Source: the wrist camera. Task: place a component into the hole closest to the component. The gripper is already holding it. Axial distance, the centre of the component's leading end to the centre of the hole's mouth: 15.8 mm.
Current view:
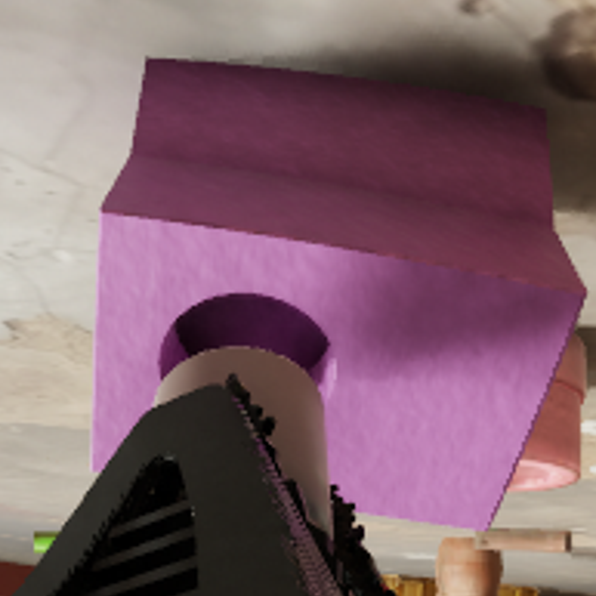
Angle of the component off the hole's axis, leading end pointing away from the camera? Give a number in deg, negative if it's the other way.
-6
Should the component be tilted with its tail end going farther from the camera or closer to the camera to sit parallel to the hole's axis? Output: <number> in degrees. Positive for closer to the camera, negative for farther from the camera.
6
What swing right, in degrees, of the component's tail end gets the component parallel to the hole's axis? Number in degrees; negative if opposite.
-4
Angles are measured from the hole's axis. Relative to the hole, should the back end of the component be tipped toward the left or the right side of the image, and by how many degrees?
Toward the left side, 4 degrees
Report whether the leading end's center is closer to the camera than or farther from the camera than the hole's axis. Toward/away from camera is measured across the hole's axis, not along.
closer
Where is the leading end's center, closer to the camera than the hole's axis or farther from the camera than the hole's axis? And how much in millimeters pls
closer, 3.0 mm
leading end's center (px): [239, 409]
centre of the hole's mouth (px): [246, 370]
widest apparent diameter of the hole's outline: 178 px
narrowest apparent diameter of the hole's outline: 146 px
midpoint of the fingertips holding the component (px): [243, 455]
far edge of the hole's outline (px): [236, 439]
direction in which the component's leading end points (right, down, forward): [0.04, -0.71, 0.70]
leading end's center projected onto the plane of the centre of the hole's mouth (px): [246, 356]
